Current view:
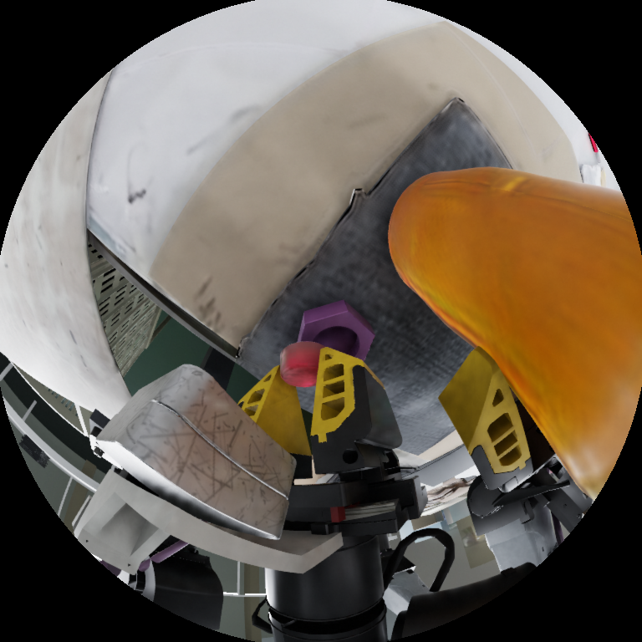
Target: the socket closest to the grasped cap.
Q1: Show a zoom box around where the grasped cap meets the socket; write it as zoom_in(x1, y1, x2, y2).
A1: zoom_in(200, 230, 390, 420)
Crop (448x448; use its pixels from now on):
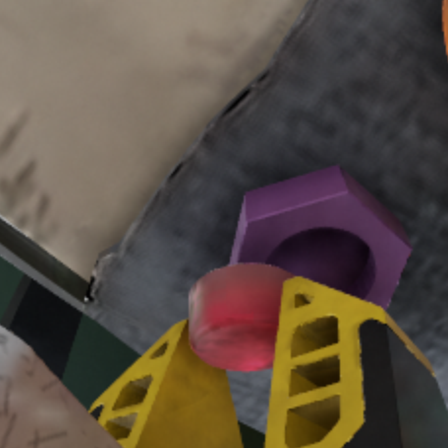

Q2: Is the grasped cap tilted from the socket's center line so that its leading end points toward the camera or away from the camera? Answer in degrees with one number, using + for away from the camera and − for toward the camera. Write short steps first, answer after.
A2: If it were straight, the grasped cap would be seen about 39° from end-on
It's seen about 58° from end-on
Its back end leans 58 - 39 = 19° away from the camera, so its leading end points toward the camera
=> -19

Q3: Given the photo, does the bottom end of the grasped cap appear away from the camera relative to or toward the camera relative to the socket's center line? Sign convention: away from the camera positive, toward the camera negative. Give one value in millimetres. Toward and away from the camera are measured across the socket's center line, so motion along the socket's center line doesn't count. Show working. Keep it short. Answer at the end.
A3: Leading end at (247, 294), socket at (319, 276)
Gap along the axis ≈ 7.8 mm
Pushed straight in, it lands at (246, 277)
Its miss has a component of 8.3 px toward the camera
Scale that way ≈ 2.73 px/mm
Offset = 8.3 / 2.73 = 3.0 mm
=> -3.0

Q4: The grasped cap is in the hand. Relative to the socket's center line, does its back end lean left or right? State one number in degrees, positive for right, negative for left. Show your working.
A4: Leading end at (247, 294)
10 mm back along its center line: (248, 325)
If it were straight, that would be at (248, 318)
The difference has a component of 0.9 px left
At about 3.74 px/mm, that's 0.9 / 3.74 = 0.2 mm
Its back end leans asin(0.2 / 10) = 1° that way, so its leading end points right
=> -1

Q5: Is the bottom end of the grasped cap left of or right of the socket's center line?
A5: left

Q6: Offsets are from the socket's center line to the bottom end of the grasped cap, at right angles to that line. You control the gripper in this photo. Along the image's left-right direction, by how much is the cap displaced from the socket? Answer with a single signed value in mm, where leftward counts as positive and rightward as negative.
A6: +21.2 mm

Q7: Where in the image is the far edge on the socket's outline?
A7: (322, 319)

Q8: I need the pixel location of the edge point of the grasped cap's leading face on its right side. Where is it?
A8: (305, 288)

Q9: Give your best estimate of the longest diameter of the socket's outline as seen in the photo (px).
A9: 116 px

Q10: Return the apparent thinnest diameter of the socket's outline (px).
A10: 91 px

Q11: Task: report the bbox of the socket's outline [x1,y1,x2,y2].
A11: [262, 227, 376, 320]

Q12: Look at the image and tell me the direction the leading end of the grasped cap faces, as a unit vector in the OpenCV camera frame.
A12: [-0.08, -0.76, 0.64]
